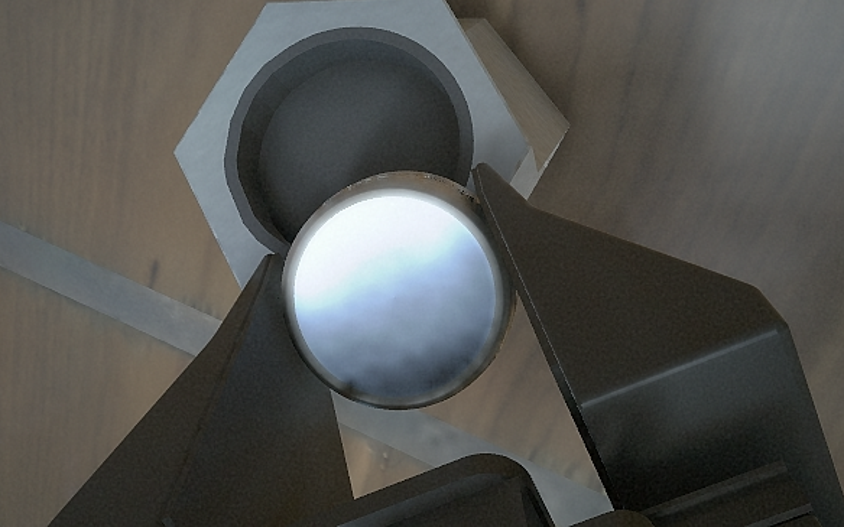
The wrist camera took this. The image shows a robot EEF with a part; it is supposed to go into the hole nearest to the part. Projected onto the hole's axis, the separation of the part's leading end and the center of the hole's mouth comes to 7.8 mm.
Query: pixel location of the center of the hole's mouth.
(346, 148)

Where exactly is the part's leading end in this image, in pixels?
(406, 282)

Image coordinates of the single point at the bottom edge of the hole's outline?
(344, 262)

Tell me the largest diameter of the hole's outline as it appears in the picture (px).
230 px

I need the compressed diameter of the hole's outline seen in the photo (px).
213 px

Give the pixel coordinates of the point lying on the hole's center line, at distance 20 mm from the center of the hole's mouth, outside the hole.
(317, 119)

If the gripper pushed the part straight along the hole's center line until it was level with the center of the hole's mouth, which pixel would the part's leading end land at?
(413, 287)

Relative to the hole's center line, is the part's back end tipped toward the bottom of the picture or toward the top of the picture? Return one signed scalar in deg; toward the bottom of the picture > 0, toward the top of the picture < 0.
14

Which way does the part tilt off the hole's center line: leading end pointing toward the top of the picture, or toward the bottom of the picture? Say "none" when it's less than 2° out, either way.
Up

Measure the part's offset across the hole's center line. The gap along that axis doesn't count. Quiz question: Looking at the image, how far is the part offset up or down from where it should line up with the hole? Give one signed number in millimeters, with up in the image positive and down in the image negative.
-27.7 mm

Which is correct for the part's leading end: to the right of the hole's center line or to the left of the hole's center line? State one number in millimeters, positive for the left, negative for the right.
-13.6

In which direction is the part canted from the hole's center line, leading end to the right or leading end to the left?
Left
